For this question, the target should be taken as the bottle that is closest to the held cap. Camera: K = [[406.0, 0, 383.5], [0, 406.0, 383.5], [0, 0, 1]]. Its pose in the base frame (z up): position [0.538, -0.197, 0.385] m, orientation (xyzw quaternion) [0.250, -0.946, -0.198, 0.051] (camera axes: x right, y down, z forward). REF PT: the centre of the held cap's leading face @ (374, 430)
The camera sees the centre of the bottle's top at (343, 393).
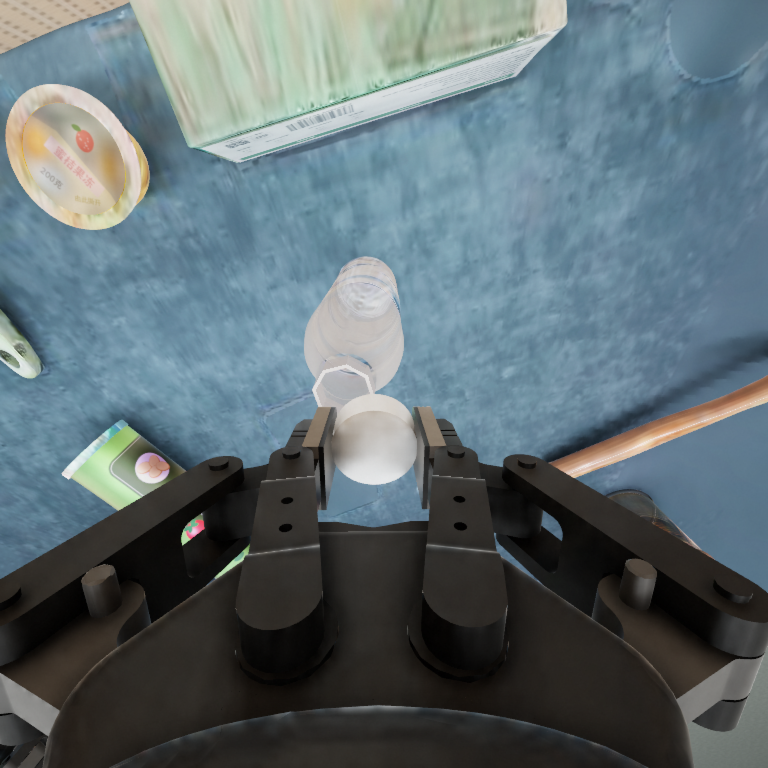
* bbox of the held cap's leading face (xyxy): [334, 394, 414, 463]
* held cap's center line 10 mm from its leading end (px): (374, 444)
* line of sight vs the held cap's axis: 30°
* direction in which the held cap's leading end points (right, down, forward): [-0.02, -0.40, 0.91]
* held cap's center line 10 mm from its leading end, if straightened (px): (373, 444)
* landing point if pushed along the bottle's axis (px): (375, 412)

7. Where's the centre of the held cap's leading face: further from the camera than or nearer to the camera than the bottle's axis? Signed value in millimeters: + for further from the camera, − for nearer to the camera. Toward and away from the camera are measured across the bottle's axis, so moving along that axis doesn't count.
+7.0

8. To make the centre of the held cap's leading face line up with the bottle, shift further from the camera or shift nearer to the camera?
nearer

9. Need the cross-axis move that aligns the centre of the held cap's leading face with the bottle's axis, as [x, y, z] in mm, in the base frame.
[15.4, -1.4, 0.0]

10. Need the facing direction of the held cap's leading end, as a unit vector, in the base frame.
[0.02, 0.01, -1.00]

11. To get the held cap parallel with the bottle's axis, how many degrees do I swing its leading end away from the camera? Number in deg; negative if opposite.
0

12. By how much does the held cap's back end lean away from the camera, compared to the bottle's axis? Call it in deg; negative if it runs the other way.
0

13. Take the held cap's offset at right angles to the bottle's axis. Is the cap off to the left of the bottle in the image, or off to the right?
It's off to the right.

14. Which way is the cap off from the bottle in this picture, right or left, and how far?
Right, 13.8 mm

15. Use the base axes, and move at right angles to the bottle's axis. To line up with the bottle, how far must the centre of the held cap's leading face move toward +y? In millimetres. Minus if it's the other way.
-1.4

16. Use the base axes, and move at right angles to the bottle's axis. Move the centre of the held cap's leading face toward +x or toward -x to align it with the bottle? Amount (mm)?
+x, 15.4 mm
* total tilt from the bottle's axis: 1°
